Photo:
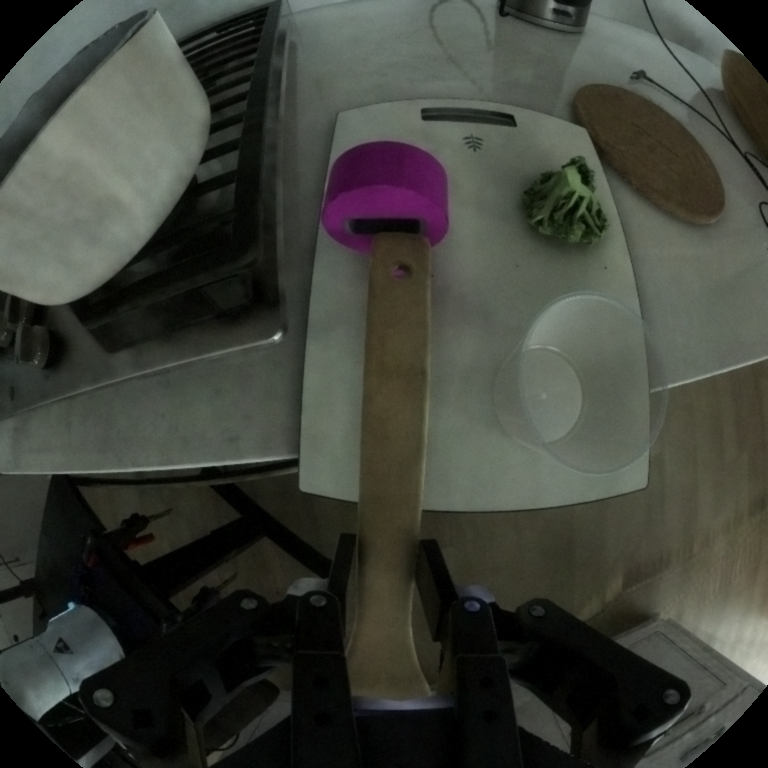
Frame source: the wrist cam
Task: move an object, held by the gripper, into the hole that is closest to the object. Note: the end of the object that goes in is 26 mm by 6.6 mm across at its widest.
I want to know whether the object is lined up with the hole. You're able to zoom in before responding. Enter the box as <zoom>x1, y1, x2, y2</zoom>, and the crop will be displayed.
<zoom>310, 200, 590, 480</zoom>
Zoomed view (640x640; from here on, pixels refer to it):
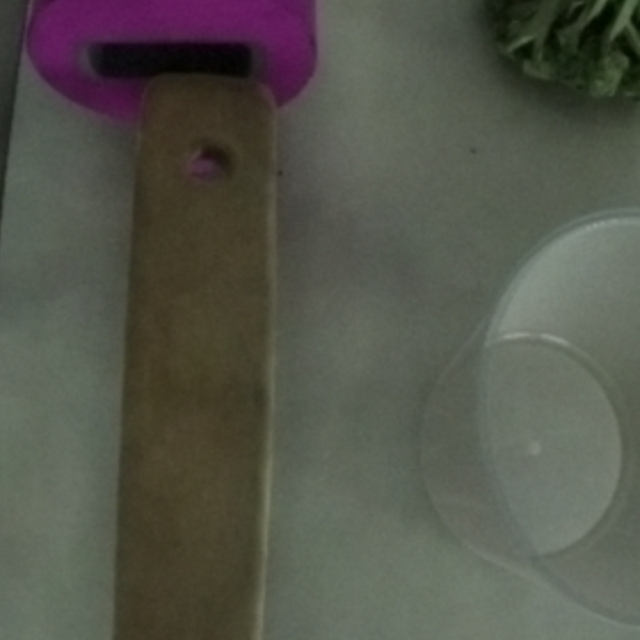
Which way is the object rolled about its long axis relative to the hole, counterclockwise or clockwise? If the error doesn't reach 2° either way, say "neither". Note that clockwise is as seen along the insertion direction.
clockwise
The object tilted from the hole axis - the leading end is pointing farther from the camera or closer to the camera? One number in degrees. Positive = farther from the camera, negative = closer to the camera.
0.4
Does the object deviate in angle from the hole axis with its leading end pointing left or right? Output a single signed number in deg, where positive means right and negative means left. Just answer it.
-1.1
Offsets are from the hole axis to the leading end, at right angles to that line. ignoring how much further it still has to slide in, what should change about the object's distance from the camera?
make it closer
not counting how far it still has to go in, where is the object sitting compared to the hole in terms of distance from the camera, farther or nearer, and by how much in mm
farther, 3.4 mm
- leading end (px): (209, 79)
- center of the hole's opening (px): (170, 60)
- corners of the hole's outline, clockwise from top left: (83, 44), (253, 44), (253, 79), (95, 77)
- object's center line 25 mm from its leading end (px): (205, 192)
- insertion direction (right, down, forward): [0.07, -0.99, 0.12]
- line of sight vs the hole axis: 56.3°
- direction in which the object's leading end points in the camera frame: [0.05, -0.99, 0.13]
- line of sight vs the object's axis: 57.2°
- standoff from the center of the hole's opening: 1.6 mm
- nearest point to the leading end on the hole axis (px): (169, 67)
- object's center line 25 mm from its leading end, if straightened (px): (202, 193)
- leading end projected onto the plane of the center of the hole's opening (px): (210, 72)
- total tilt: 1.1°
